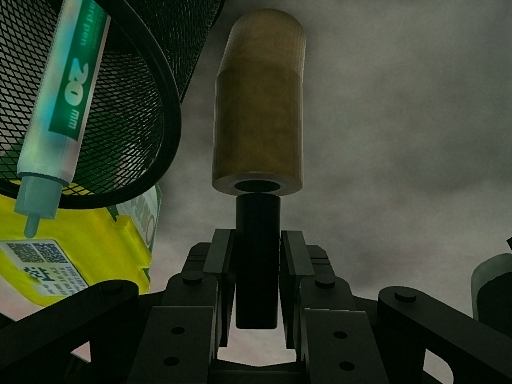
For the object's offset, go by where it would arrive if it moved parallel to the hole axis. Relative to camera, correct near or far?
Far
